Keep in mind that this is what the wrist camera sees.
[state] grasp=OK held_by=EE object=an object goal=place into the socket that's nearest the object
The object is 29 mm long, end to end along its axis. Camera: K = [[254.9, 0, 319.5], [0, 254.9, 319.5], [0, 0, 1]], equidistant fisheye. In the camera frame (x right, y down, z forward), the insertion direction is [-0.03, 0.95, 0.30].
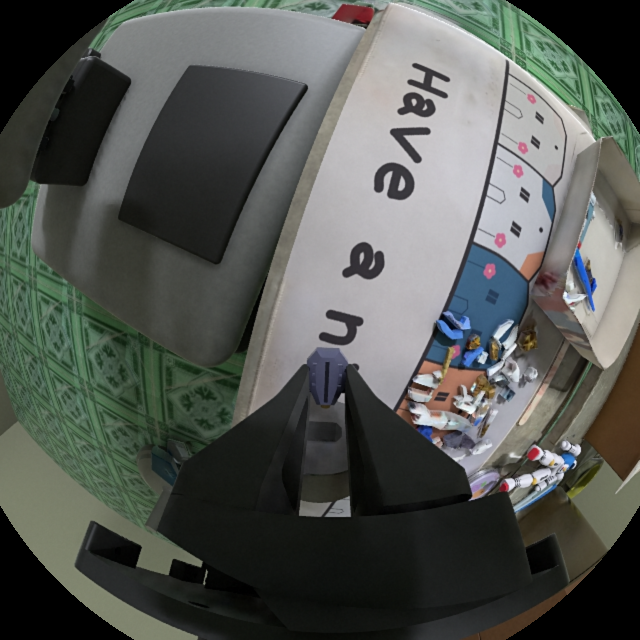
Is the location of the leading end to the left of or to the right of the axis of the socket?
Right
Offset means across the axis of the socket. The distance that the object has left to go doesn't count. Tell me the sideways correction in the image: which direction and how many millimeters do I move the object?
Left, 1.9 mm
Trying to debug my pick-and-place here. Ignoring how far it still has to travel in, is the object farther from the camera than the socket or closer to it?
Closer
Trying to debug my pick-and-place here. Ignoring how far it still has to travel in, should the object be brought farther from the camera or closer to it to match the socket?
Farther
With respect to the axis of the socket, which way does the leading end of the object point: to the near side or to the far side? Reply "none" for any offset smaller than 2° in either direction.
Near side
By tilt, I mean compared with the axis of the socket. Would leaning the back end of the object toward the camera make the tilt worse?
No
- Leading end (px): [325, 405]
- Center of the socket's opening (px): [320, 431]
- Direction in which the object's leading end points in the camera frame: [-0.03, 0.97, 0.22]
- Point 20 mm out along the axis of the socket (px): [321, 400]
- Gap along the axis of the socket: 19.0 mm
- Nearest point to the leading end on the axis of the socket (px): [321, 402]
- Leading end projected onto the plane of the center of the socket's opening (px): [324, 434]
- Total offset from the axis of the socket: 3.3 mm
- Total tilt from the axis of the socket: 5°
